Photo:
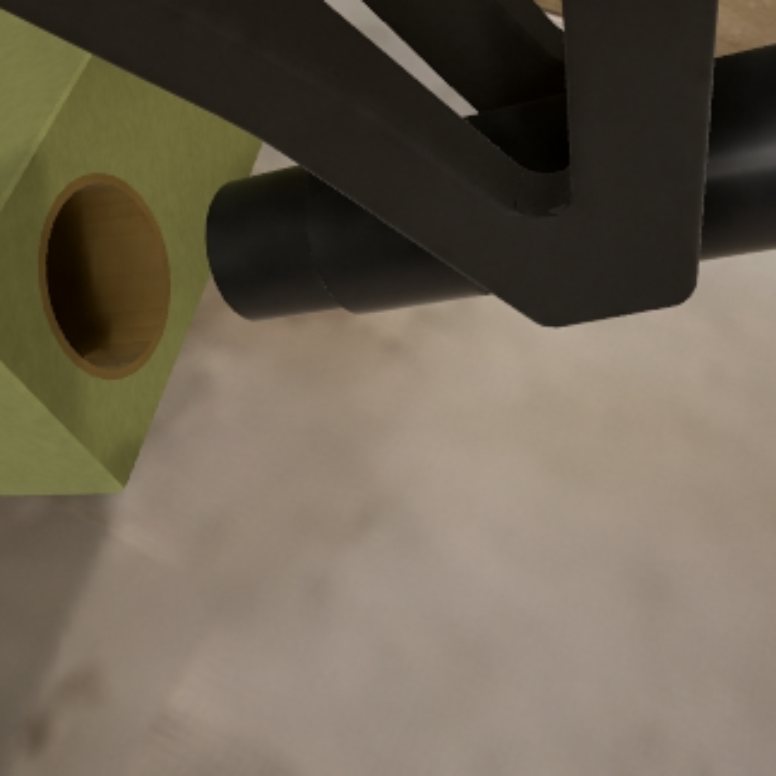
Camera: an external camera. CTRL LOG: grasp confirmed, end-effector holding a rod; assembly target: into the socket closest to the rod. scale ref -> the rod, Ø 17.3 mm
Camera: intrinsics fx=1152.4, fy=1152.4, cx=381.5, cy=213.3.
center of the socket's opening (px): (109, 275)
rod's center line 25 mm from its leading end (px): (459, 209)
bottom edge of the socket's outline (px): (120, 368)
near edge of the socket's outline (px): (46, 283)
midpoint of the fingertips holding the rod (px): (629, 238)
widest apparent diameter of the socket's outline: 186 px
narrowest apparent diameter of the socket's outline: 116 px
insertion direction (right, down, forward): [-0.90, 0.12, 0.41]
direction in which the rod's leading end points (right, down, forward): [-0.88, 0.18, 0.44]
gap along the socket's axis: 15 mm
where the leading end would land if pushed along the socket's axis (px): (130, 264)
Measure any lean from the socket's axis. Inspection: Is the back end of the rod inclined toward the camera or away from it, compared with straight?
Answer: The back end is inclined 2° toward the camera.
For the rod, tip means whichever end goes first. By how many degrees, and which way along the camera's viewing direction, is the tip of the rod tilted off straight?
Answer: 2° away from the camera
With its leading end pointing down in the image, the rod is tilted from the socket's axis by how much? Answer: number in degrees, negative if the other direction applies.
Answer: +4
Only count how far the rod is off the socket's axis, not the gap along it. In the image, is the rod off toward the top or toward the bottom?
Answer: Top
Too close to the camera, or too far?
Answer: Too far.
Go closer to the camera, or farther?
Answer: Closer.
